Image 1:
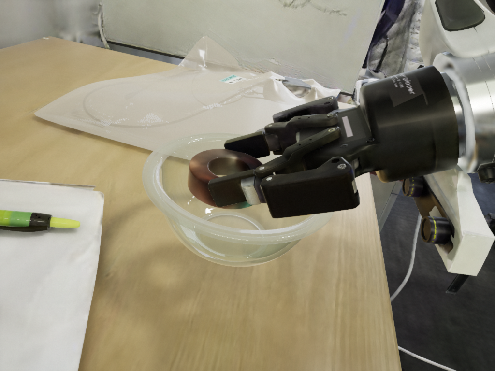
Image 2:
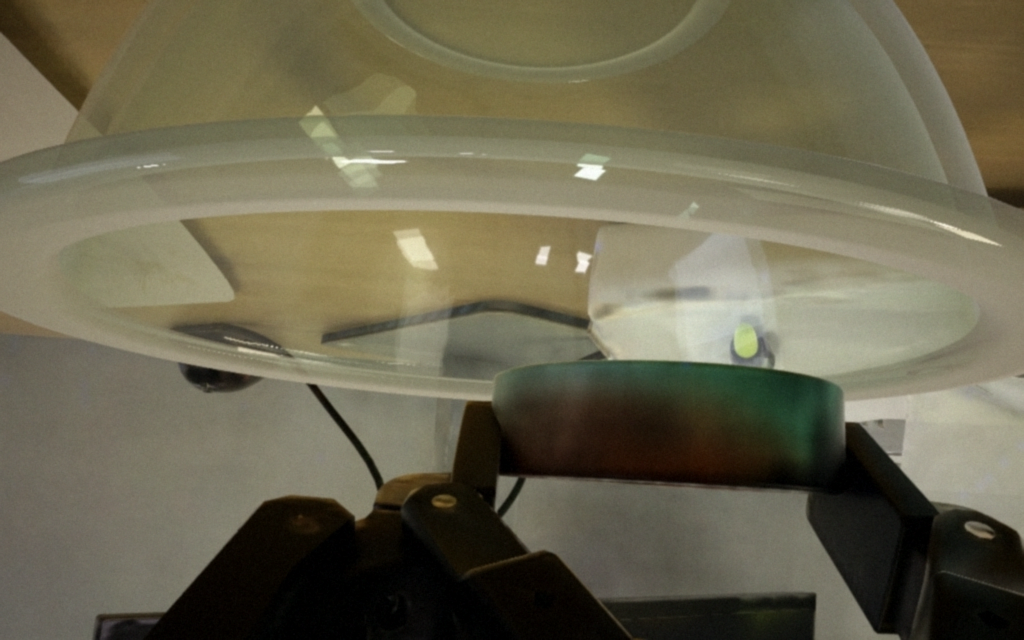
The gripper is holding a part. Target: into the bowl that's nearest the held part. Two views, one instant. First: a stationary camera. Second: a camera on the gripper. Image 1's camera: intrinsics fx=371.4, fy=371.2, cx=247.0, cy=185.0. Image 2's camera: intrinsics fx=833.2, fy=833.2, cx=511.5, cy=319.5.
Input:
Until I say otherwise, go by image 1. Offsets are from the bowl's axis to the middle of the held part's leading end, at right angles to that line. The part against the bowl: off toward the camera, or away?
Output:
toward the camera
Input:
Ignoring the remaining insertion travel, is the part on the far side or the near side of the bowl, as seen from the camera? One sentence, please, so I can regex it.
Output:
It is on the near side.
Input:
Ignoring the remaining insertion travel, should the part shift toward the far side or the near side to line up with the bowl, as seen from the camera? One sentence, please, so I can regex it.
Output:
It should shift toward the far side.
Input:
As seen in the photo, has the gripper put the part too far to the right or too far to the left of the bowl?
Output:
It has put it too far to the left.
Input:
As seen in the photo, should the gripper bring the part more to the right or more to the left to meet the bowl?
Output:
It should bring it more to the right.
